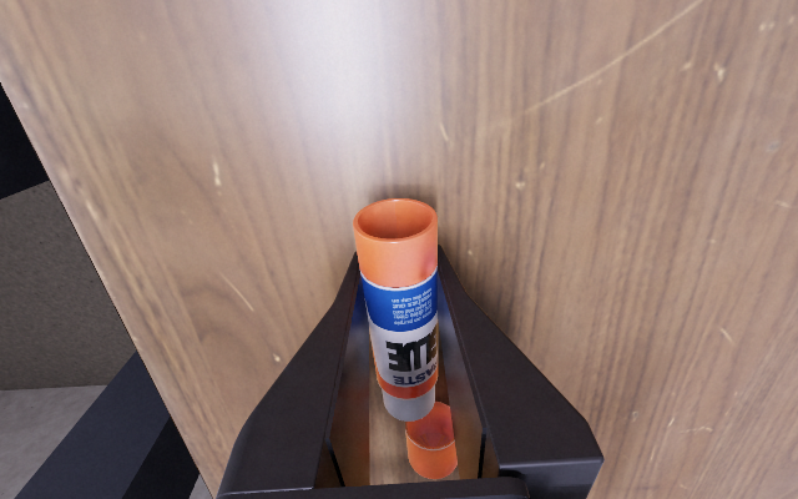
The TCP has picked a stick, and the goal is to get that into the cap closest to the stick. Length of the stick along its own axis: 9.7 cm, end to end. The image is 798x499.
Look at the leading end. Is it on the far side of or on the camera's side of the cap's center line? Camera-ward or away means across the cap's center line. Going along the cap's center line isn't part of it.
Camera's side

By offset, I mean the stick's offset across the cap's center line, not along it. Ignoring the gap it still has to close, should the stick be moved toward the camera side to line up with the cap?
No

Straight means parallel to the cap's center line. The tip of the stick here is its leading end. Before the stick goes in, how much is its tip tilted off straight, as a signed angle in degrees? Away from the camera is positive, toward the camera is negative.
+8°

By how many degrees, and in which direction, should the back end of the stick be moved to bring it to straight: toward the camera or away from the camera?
8°, away from the camera

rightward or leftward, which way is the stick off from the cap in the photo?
leftward

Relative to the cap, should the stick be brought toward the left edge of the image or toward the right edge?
It should be brought toward the right edge.
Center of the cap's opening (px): (432, 423)
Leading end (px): (409, 396)
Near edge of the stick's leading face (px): (409, 421)
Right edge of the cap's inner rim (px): (457, 422)
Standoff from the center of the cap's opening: 2.31 cm
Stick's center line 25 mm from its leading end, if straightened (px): (406, 356)
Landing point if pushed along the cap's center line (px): (411, 429)
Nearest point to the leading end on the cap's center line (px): (431, 390)
